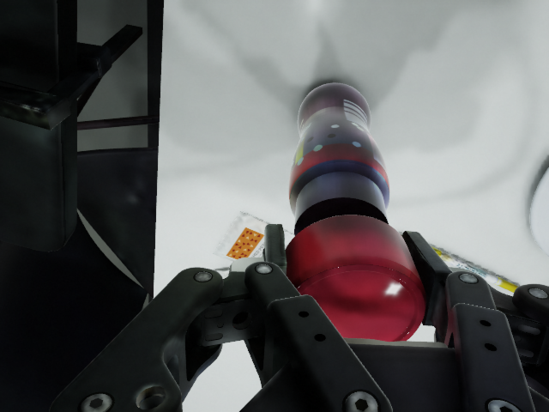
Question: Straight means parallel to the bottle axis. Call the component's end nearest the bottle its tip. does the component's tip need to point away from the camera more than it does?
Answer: no
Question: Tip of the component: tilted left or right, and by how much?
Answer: Left by 3°
